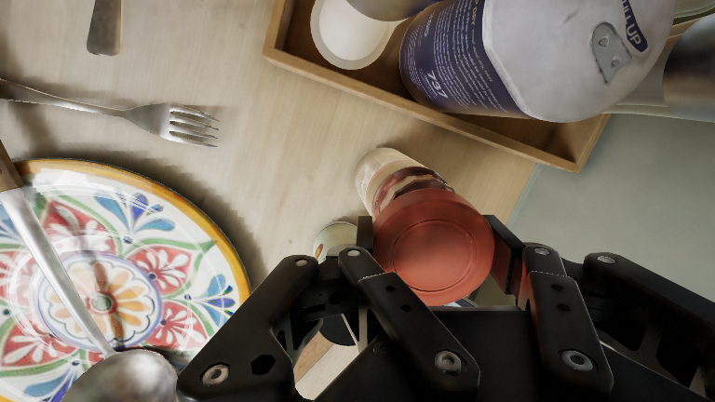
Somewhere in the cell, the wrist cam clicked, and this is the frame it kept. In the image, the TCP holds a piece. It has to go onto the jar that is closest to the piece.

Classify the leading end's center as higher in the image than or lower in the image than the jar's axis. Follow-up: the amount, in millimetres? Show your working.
Leading end at (426, 241), jar at (423, 218)
Gap along the axis ≈ 35.3 mm
Pushed straight on, it lands at (405, 216)
Its miss has a component of 3.3 px toward the top of the picture
Scale that way ≈ 1.58 px/mm
Offset = 3.3 / 1.58 = 2.1 mm
Final answer: 2.1 mm higher
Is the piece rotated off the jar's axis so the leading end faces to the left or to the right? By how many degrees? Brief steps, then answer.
Leading end at (426, 241)
10 mm back along its center line: (430, 252)
If it were straight, that would be at (433, 250)
The difference has a component of 3.0 px to the left
At about 2.12 px/mm, that's 3.0 / 2.12 = 1.4 mm
Its rear end leans asin(1.4 / 10) = 8° that way, so its leading end points to the right
Final answer: 8° right
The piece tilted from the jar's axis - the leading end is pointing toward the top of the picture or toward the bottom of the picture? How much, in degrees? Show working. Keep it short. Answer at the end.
Leading end at (426, 241)
10 mm back along its center line: (430, 252)
If it were straight, that would be at (433, 250)
The difference has a component of 1.6 px toward the bottom of the picture
At about 1.99 px/mm, that's 1.6 / 1.99 = 0.8 mm
Its rear end leans asin(0.8 / 10) = 5° that way, so its leading end points toward the top of the picture
Final answer: 5° up
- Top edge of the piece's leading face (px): (431, 187)
